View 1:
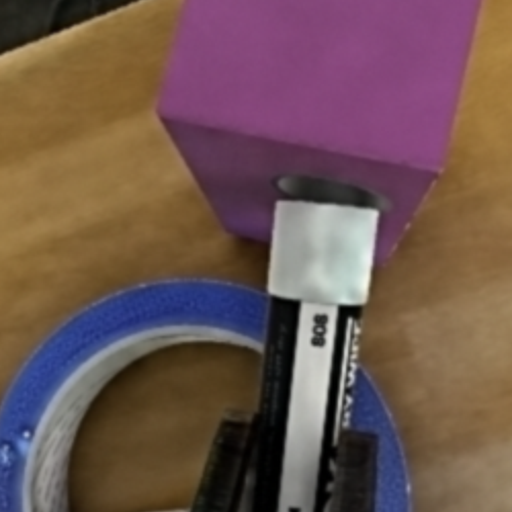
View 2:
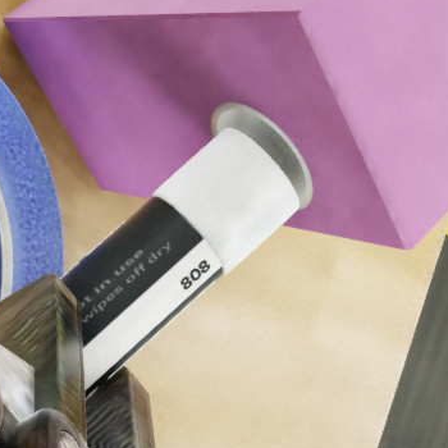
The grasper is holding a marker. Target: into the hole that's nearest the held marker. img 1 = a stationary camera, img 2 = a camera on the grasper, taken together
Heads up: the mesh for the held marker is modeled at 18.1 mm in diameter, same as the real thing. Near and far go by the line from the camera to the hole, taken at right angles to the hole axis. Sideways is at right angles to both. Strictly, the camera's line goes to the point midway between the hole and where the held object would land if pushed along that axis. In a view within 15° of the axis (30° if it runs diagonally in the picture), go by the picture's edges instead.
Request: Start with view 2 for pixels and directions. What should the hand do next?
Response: Swing the marker's back end 14° towards the camera, pivoting on its leading end. Move the marker 1.5 mm up in the image and 2.9 mm away from the camera. Then slide it straight in.
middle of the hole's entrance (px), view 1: [330, 195]
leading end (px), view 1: [327, 205]
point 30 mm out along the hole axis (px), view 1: [292, 353]
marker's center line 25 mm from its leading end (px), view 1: [311, 342]
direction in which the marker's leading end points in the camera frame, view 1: [0.10, -0.99, -0.12]
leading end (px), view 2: [262, 168]
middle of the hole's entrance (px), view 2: [260, 157]
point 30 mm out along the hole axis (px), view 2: [137, 267]
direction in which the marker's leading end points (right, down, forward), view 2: [0.73, -0.65, 0.21]
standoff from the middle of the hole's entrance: 2.8 mm
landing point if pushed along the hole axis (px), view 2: [272, 158]
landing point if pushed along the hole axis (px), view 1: [330, 190]
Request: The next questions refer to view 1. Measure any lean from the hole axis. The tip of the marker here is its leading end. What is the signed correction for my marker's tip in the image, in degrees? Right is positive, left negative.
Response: 7°
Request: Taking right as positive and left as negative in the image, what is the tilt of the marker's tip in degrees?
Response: -7°
